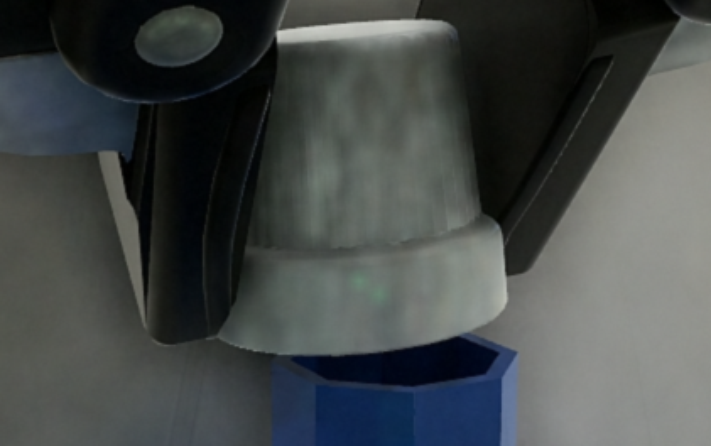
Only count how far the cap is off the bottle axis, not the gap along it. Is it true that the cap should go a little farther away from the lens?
No

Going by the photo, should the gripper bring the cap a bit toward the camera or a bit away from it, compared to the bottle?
A bit toward the camera, 5.6 mm.

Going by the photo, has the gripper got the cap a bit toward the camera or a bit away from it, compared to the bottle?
A bit away from the camera, 5.6 mm.

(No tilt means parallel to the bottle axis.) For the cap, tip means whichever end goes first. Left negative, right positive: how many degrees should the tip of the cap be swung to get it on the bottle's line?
-6°

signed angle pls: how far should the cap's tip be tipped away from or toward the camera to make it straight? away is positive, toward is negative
-3°

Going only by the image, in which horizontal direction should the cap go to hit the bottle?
Rightward

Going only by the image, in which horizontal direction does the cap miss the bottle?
Leftward
